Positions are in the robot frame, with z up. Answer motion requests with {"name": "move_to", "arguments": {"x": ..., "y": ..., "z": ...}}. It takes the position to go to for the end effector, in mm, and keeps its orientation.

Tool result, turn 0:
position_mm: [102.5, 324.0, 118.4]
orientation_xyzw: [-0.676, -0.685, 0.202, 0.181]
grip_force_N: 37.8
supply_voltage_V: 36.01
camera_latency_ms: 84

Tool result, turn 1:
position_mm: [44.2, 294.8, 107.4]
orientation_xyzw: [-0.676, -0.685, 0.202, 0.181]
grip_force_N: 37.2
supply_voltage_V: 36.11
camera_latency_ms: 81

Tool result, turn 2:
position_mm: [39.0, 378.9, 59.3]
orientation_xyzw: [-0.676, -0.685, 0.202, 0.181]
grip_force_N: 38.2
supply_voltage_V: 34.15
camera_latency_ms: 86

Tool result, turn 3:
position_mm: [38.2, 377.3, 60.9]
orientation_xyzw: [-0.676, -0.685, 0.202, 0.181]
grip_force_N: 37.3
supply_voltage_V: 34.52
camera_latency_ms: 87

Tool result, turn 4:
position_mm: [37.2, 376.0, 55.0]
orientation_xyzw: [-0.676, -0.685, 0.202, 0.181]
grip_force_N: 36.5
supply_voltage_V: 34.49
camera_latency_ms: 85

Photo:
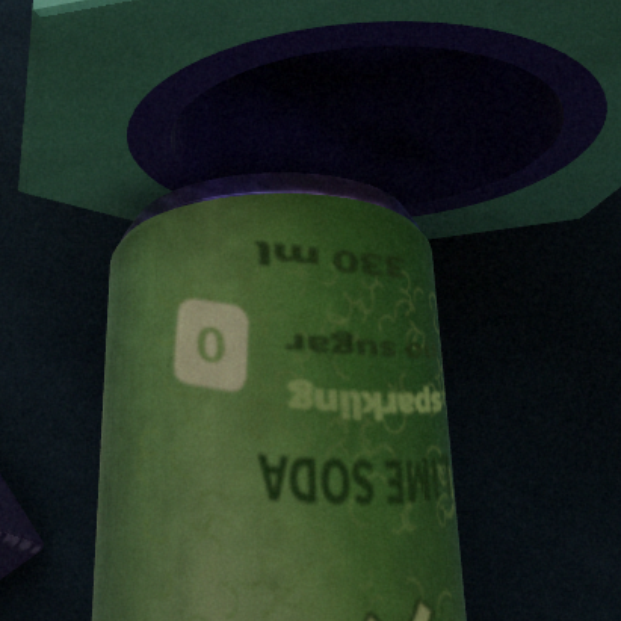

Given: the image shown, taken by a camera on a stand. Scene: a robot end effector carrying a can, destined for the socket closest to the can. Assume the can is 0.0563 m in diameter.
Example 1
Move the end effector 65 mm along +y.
{"name": "move_to", "arguments": {"x": 37.2, "y": 441.0, "z": 55.0}}
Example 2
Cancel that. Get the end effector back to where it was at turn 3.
{"name": "move_to", "arguments": {"x": 38.2, "y": 377.3, "z": 60.9}}
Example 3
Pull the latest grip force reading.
36.5 N
